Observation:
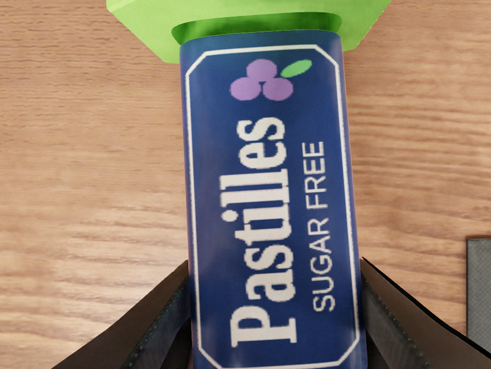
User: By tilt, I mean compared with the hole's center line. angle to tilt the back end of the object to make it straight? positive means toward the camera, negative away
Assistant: -4°
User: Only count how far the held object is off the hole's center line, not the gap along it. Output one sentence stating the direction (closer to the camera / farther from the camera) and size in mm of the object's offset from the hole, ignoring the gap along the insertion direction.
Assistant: The object is 2 mm farther from the camera.
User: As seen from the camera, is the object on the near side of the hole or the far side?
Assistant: far
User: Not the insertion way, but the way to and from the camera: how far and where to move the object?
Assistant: 2 mm closer to the camera
